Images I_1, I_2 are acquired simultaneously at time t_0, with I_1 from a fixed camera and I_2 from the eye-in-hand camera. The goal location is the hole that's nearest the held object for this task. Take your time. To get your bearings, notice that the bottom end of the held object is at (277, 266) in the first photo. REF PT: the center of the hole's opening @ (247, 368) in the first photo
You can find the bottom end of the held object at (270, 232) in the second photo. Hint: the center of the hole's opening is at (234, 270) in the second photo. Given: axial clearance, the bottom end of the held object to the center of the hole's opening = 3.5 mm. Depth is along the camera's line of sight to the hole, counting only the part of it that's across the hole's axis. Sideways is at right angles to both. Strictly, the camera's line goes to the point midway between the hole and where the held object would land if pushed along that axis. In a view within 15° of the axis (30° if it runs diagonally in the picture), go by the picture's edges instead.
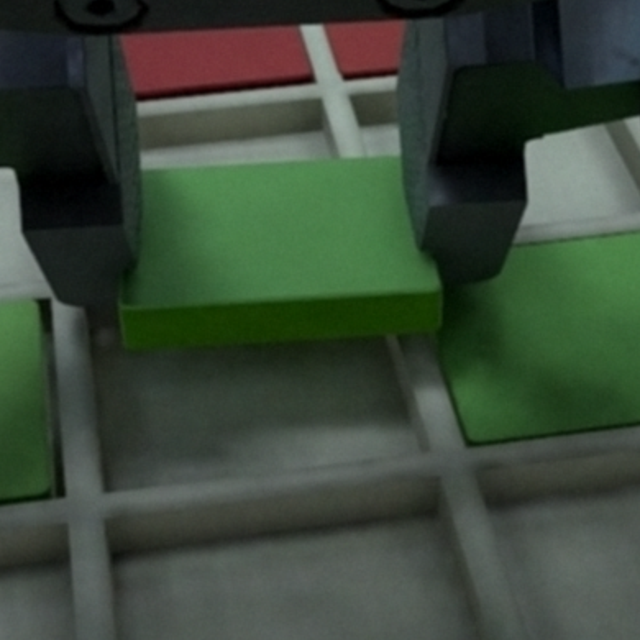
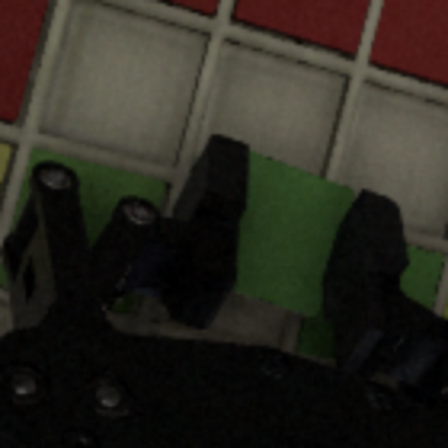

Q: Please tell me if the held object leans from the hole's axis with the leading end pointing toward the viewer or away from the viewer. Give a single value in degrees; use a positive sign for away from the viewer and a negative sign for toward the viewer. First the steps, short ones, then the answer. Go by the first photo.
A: Leading end at (277, 266)
10 mm back along its center line: (270, 151)
If it were straight, that would be at (271, 159)
The difference has a component of 8.5 px away from the viewer
At about 6.62 px/mm, that's 8.5 / 6.62 = 1.3 mm
Its rear end leans asin(1.3 / 10) = 7° that way, so its leading end points toward the viewer
Answer: -7
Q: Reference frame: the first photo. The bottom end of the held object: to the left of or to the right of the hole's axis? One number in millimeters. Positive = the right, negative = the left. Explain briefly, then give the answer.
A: Leading end at (277, 266), hole at (247, 368)
Gap along the axis ≈ 3.5 mm
Pushed straight in, it lands at (279, 300)
Its miss has a component of 37.7 px to the right
Scale that way ≈ 11.52 px/mm
Offset = 37.7 / 11.52 = 3.3 mm
Answer: 3.3
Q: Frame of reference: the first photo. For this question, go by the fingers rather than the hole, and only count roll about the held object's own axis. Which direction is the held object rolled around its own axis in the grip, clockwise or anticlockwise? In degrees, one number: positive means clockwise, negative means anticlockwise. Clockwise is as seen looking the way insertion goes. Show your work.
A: Across its leading end, its midline runs from (129, 275) to (425, 257)
Square in the fingers, that would run from (129, 275) to (425, 257)
So it's rolled about 0°
Answer: 0
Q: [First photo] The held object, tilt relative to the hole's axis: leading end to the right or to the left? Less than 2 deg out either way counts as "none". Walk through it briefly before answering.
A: Leading end at (277, 266)
10 mm back along its center line: (270, 151)
If it were straight, that would be at (271, 159)
The difference has a component of 0.0 px to the right
At about 12.23 px/mm, that's 0.0 / 12.23 = 0.0 mm
Its rear end leans asin(0.0 / 10) = 0° that way
Answer: none
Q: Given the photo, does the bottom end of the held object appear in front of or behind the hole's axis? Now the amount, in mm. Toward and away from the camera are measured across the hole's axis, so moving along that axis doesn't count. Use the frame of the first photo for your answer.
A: Behind, 9.3 mm
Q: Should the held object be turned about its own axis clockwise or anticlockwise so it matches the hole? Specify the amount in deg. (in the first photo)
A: Anticlockwise, 5 deg
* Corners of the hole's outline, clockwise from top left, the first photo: (80, 293), (374, 260), (433, 452), (99, 495)
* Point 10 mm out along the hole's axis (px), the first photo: (238, 265)
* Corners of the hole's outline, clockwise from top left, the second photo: (185, 186), (315, 219), (281, 351), (149, 322)
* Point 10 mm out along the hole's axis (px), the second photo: (246, 278)
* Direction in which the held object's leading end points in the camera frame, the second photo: [-0.28, 0.09, 0.96]
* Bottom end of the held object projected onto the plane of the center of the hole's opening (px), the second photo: (265, 230)
